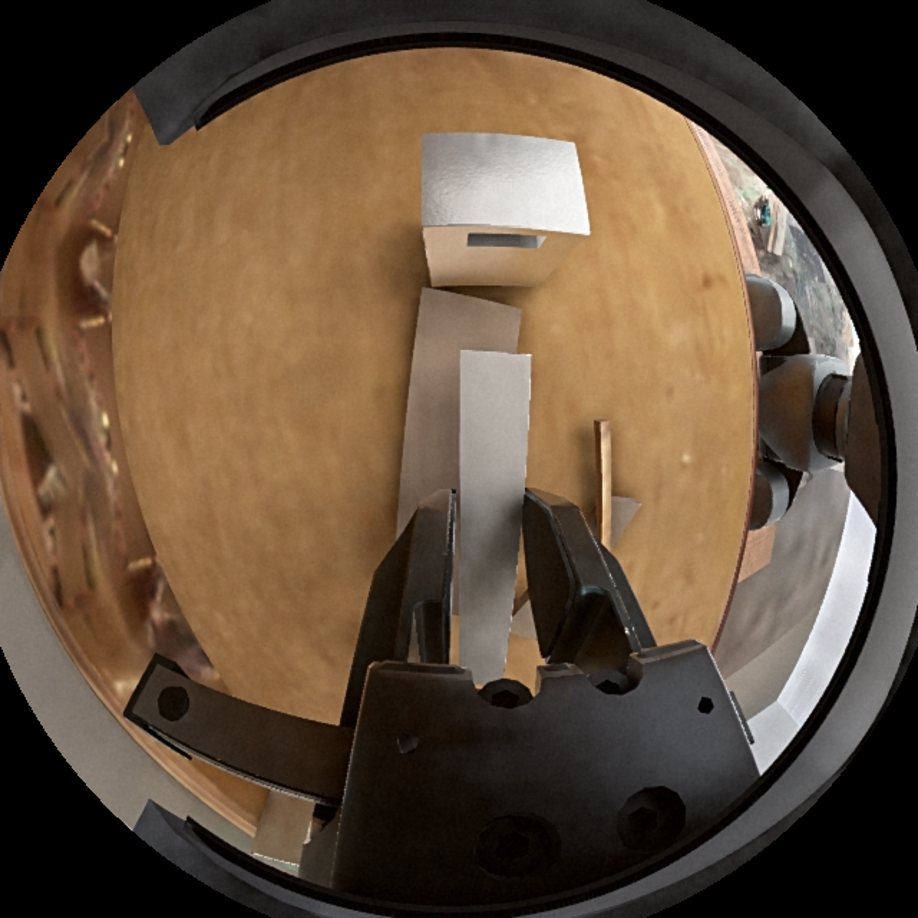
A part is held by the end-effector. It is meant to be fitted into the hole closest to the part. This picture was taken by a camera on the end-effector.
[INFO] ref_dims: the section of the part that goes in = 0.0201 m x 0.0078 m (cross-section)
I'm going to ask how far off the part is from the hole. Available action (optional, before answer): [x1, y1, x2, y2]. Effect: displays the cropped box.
[340, 190, 790, 640]
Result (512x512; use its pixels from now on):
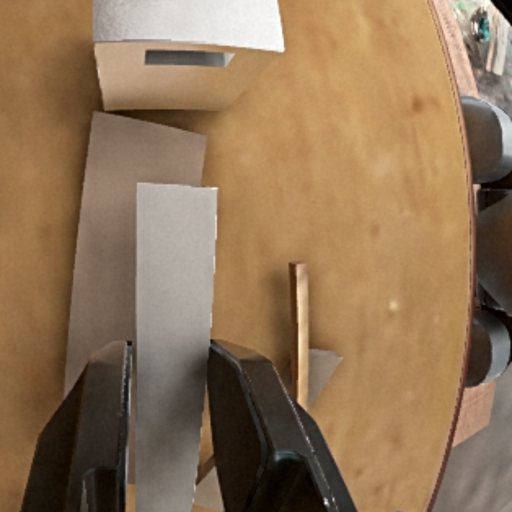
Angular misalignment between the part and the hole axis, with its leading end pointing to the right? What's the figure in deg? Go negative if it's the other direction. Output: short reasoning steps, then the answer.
Leading end at [177, 184]
50 mm back along its center line: [169, 370]
If it were straight, that would be at [180, 371]
The difference has a component of 10.2 px to the left
At about 3.6 px/mm, that's 10.2 / 3.6 = 2.8 mm
Its back end leans asin(2.8 / 50) = 3° that way, so its leading end points to the right
So: 3
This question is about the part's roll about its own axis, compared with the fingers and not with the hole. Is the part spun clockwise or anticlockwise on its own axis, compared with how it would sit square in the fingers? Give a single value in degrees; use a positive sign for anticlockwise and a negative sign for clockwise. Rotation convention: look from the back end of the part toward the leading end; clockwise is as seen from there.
8
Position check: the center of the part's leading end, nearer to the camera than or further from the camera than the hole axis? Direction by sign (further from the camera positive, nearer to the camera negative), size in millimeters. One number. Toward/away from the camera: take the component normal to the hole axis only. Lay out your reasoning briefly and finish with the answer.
Leading end at [177, 184], hole at [188, 58]
Gap along the axis ≈ 34.0 mm
Pushed straight in, it lands at [172, 62]
Its miss has a component of 3.8 px further from the camera
Scale that way ≈ 1.45 px/mm
Offset = 3.8 / 1.45 = 2.6 mm
So: 2.6
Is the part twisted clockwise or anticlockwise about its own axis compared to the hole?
anticlockwise
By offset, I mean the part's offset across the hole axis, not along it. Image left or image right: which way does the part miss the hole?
Image left
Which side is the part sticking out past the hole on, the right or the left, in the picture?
left
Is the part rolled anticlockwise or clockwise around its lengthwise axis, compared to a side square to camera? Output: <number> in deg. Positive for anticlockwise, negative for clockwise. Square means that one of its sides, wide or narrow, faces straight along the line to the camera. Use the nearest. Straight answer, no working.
3
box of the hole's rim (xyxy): [143, 49, 235, 67]
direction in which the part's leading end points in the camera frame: [0.02, -0.97, -0.23]
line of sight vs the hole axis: 66°
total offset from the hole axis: 4.9 mm
